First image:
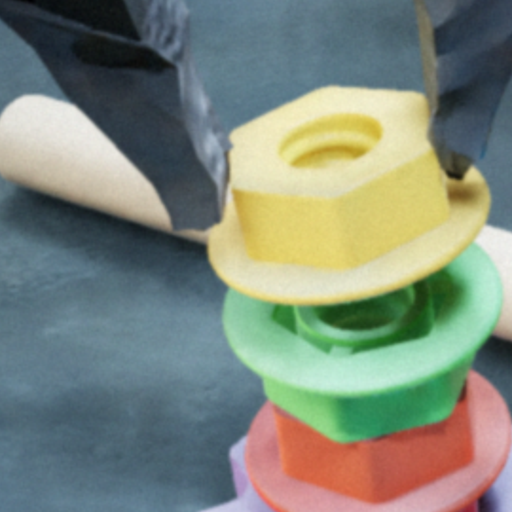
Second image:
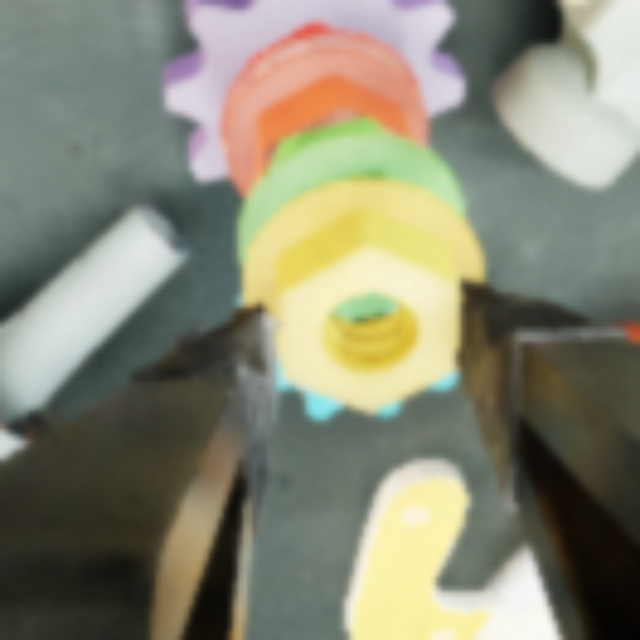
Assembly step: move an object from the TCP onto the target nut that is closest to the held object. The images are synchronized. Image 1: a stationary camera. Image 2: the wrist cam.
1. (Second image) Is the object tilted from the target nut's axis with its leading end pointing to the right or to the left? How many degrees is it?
4° right

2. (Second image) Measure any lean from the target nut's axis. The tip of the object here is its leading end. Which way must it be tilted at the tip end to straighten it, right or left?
left

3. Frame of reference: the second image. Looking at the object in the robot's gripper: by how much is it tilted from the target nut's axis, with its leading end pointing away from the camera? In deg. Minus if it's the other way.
8

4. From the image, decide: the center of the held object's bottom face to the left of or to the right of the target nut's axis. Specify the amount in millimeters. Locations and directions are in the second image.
0 mm

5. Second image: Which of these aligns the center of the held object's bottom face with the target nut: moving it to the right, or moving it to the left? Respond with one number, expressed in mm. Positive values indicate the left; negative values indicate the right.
0
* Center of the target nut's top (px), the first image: (362, 295)
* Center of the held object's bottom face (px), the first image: (350, 228)
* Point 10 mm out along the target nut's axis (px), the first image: (353, 231)
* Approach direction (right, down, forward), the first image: [0.08, 0.78, 0.62]
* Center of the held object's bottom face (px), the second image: (362, 283)
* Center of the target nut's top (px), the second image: (352, 236)
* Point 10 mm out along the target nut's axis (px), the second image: (363, 278)
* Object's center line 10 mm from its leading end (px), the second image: (368, 323)
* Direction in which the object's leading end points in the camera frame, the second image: [-0.01, -0.53, 0.85]
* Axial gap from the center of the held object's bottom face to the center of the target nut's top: 11 mm
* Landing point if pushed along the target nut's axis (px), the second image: (350, 237)
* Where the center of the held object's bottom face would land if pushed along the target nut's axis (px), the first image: (359, 297)

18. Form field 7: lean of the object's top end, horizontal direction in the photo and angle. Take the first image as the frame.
Left, 5°

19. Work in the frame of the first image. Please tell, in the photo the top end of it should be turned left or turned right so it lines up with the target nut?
right
